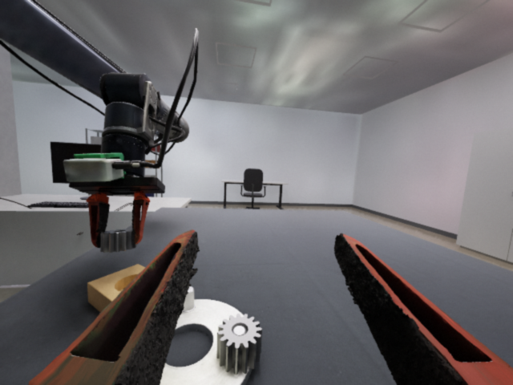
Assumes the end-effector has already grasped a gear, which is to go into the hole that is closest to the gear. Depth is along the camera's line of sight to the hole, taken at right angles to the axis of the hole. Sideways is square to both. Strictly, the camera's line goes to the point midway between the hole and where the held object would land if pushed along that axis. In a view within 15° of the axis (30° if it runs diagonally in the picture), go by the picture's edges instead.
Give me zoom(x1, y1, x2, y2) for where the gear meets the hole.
zoom(70, 200, 170, 300)
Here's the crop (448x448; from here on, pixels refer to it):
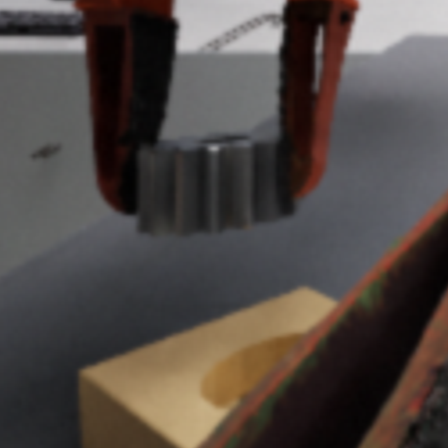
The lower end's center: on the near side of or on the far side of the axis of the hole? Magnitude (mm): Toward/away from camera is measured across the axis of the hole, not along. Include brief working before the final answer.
Lower end at (221, 219), hole at (286, 367)
Gap along the axis ≈ 38.0 mm
Pushed straight in, it lands at (224, 332)
Its miss has a component of 48.2 px to the far side
Scale that way ≈ 1.51 px/mm
Offset = 48.2 / 1.51 = 31.9 mm
Answer: far side, 31.9 mm
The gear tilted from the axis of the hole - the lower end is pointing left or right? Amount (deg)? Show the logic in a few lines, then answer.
Lower end at (221, 219)
20 mm back along its center line: (221, 156)
If it were straight, that would be at (219, 158)
The difference has a component of 2.0 px right
At about 3.85 px/mm, that's 2.0 / 3.85 = 0.5 mm
Its top leans asin(0.5 / 20) = 1° that way, so its lower end points left
Answer: left, 1 degree
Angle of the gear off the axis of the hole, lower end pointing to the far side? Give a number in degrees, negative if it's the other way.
-9
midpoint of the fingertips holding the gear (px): (219, 205)
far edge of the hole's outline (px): (283, 335)
